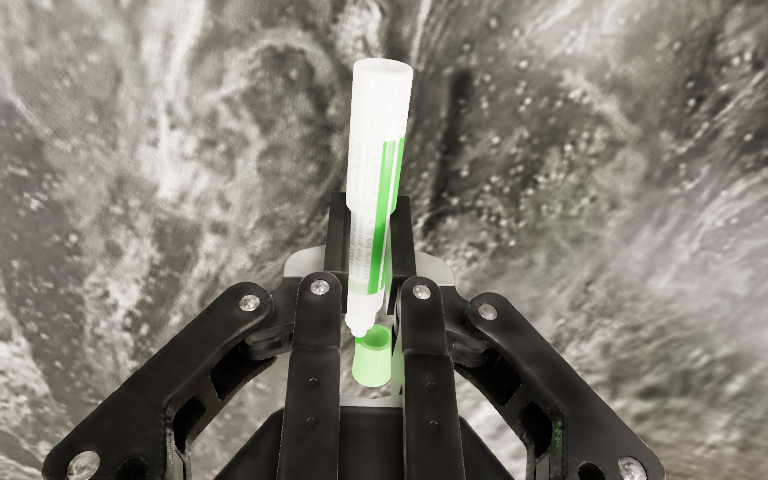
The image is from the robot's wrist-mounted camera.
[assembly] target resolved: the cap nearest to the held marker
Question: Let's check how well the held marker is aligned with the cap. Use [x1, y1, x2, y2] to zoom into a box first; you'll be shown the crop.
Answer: [280, 270, 390, 380]
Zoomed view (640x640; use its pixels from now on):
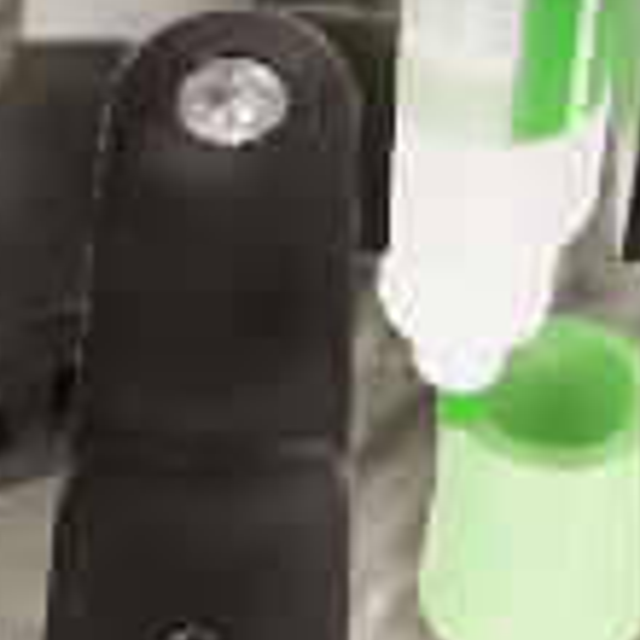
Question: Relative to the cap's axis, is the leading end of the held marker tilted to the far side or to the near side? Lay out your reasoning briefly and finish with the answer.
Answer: If it were straight, the held marker would be seen about 46° from end-on
It's seen about 41° from end-on
Its rear end leans 46 - 41 = 5° to the near side, so its leading end points to the far side
Answer: far side
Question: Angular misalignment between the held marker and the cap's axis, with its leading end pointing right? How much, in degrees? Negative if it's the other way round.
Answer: -1
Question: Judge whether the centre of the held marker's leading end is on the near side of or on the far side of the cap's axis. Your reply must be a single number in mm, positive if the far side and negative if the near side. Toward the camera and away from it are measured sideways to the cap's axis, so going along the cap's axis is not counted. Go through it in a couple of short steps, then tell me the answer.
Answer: Leading end at (455, 414), cap at (556, 388)
Gap along the axis ≈ 1.5 mm
Pushed straight in, it lands at (454, 428)
Its miss has a component of 48.7 px to the near side
Scale that way ≈ 9.38 px/mm
Offset = 48.7 / 9.38 = 5.2 mm
Answer: -5.2
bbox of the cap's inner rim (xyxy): [473, 331, 639, 449]
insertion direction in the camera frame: [-0.09, 0.85, 0.52]
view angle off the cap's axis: 47°
